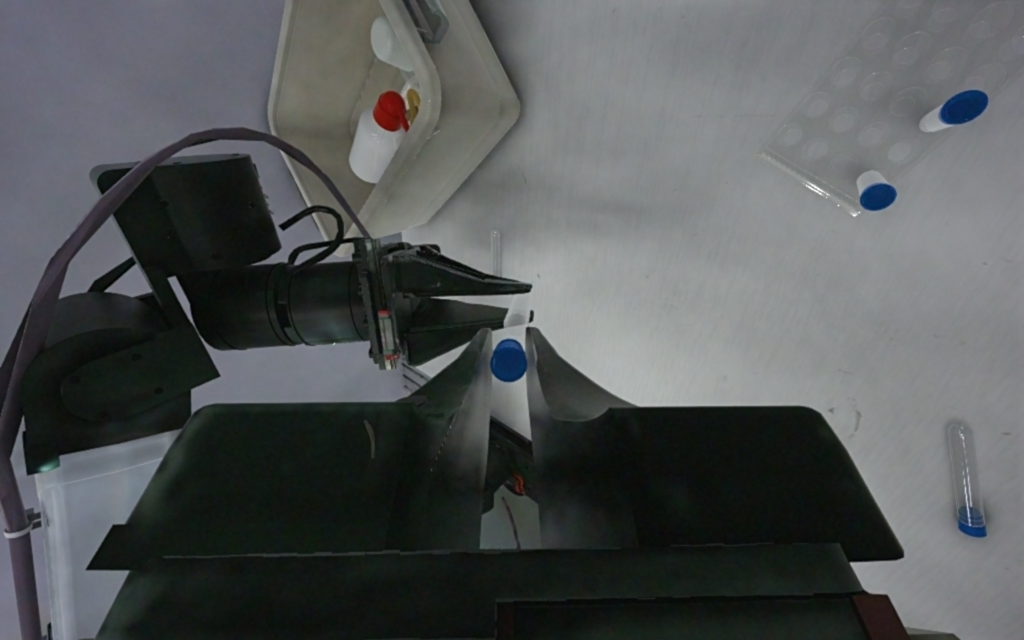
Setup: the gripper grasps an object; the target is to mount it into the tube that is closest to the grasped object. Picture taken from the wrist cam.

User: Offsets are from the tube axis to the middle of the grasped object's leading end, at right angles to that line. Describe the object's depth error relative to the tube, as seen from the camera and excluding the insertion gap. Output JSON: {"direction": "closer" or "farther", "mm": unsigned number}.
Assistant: {"direction": "farther", "mm": 0.9}

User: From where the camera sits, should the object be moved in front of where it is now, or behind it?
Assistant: in front

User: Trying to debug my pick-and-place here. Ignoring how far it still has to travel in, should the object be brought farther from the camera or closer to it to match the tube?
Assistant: Closer

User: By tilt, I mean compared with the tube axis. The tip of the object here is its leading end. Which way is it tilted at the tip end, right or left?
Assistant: left

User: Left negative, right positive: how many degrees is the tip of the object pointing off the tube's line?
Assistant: -3°

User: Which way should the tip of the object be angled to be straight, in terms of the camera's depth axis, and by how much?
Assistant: Toward the camera, 5°

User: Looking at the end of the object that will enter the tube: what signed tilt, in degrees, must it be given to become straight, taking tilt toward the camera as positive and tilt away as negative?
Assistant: 5°

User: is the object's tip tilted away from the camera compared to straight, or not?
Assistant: yes
